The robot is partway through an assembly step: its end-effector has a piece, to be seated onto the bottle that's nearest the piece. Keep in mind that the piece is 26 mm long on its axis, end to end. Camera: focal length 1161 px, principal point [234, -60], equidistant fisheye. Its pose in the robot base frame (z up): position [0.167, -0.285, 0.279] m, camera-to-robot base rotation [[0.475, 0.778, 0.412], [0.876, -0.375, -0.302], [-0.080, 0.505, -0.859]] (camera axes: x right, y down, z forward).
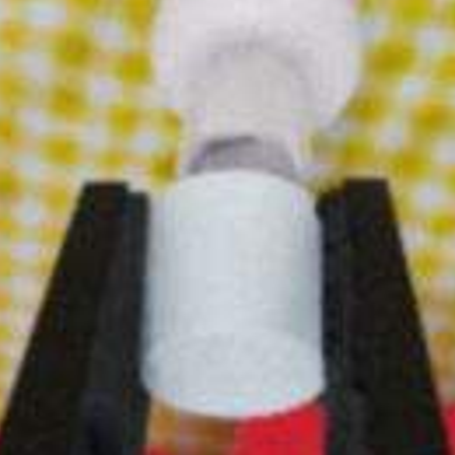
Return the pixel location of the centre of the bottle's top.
[243, 176]

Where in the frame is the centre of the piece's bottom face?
[235, 222]

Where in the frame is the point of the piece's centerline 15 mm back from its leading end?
[234, 309]

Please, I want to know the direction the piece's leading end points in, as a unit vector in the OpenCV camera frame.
[0.01, -0.65, 0.76]

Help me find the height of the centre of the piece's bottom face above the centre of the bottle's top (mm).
10.2

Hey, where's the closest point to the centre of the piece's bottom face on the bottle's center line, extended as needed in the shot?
[238, 223]

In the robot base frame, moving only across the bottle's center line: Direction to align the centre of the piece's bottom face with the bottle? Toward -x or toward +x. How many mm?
0.3 mm +x

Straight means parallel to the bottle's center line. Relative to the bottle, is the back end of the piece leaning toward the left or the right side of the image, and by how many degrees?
Toward the right side, 5 degrees

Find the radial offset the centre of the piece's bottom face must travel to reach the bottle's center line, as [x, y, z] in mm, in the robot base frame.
[0.3, 0.2, 0.0]

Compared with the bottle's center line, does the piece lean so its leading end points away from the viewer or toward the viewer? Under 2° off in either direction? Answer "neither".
toward

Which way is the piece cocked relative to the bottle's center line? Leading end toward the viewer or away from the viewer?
toward

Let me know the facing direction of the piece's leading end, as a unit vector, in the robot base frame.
[-0.19, 0.03, -0.98]
